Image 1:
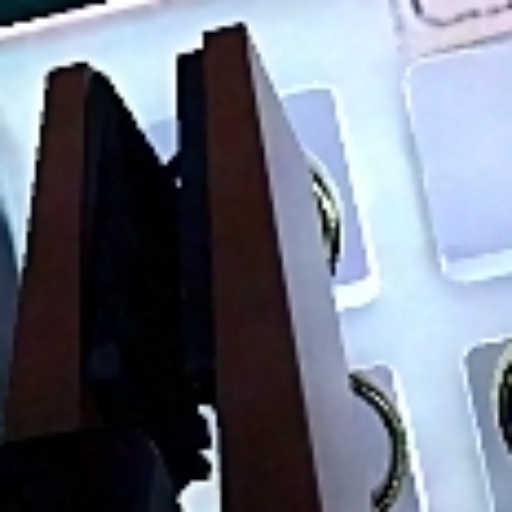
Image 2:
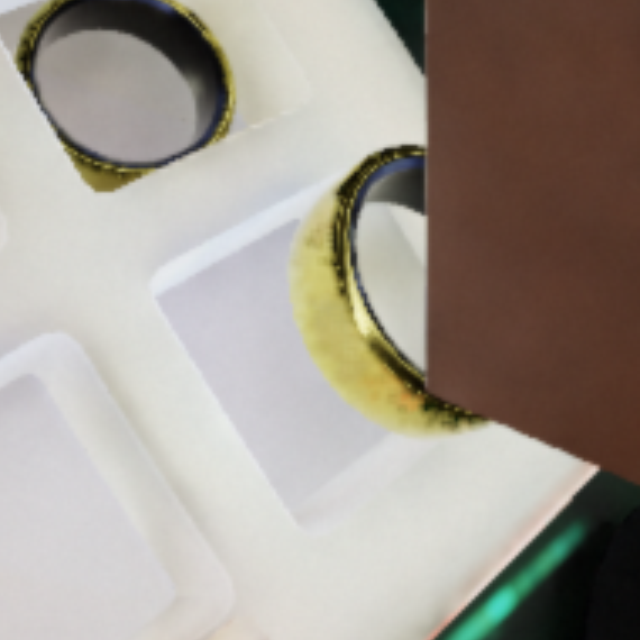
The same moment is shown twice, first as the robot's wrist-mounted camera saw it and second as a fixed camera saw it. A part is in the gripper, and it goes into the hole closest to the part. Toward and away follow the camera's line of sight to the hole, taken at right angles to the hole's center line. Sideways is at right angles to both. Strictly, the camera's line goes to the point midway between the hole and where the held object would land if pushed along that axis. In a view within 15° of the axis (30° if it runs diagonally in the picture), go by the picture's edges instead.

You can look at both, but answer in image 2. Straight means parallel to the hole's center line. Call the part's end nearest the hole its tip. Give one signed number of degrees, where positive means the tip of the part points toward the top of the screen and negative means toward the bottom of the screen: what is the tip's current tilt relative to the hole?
-4
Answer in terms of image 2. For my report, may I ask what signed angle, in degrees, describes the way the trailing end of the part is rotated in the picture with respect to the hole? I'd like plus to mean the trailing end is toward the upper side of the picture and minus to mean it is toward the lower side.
+4°
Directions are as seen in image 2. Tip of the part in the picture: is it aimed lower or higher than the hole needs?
lower
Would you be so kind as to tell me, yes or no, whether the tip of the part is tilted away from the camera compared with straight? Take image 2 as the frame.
No
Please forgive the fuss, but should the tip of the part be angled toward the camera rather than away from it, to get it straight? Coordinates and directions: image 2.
No
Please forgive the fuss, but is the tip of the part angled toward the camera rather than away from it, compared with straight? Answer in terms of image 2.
Yes
